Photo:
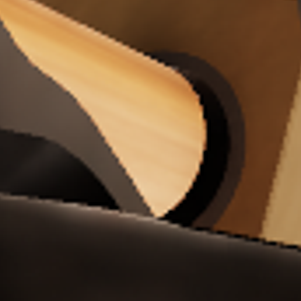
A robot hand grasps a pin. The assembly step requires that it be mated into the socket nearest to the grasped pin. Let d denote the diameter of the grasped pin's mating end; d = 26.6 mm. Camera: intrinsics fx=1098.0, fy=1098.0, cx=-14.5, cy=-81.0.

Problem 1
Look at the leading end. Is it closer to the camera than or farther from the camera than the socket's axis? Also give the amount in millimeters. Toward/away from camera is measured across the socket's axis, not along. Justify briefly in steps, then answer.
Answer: Leading end at (140, 143), socket at (152, 151)
Gap along the axis ≈ 3.4 mm
Pushed straight in, it lands at (152, 148)
Its miss has a component of 0.5 px farther from the camera
Scale that way ≈ 4.94 px/mm
Offset = 0.5 / 4.94 = 0.1 mm
Answer: 0.1 mm farther

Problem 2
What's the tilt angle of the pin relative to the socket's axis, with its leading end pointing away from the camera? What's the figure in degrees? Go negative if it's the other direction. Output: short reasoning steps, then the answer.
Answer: Leading end at (140, 143)
10 mm back along its center line: (102, 128)
If it were straight, that would be at (104, 128)
The difference has a component of 2.0 px farther from the camera
At about 4.96 px/mm, that's 2.0 / 4.96 = 0.4 mm
Its back end leans asin(0.4 / 10) = 2° that way, so its leading end points closer to the camera
Answer: -2
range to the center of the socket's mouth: 18.8 cm
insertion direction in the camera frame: [0.66, 0.37, 0.65]
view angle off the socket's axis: 37°
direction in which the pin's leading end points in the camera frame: [0.69, 0.37, 0.62]
